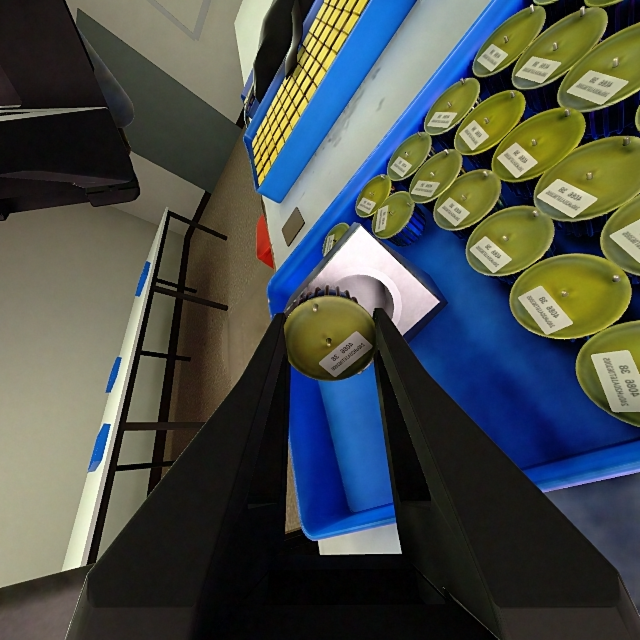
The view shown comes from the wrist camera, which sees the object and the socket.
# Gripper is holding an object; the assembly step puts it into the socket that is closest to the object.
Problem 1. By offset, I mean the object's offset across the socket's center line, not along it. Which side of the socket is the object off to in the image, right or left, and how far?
Left, 13 mm

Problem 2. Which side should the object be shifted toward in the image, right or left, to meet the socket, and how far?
Right, 13 mm

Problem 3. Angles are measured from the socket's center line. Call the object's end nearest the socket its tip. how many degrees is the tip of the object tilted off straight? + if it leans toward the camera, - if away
+2°

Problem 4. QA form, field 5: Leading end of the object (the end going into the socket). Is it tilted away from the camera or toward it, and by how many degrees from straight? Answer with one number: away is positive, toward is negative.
-2°

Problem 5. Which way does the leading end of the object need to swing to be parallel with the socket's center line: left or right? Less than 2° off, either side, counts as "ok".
ok
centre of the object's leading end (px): (328, 314)
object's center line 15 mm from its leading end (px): (329, 328)
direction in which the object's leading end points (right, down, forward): [0.02, -0.41, 0.91]
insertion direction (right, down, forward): [0.02, -0.38, 0.92]
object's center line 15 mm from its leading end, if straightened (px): (328, 327)
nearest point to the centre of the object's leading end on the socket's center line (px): (357, 312)
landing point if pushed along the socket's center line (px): (328, 312)
